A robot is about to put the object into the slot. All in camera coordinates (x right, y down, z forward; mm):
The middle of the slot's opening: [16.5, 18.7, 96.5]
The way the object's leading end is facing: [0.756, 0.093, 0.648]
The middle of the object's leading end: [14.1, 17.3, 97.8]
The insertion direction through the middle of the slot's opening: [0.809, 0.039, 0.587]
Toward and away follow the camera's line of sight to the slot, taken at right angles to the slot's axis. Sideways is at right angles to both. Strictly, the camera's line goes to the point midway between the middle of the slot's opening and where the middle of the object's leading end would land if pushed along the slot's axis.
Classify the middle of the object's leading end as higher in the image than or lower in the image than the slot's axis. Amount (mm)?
higher, 1.8 mm

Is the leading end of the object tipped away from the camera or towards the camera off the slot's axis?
away

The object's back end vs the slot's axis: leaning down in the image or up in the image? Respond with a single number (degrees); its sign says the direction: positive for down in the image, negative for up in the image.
-2.0

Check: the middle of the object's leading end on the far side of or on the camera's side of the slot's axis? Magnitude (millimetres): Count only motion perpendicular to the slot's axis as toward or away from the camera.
far side, 2.2 mm
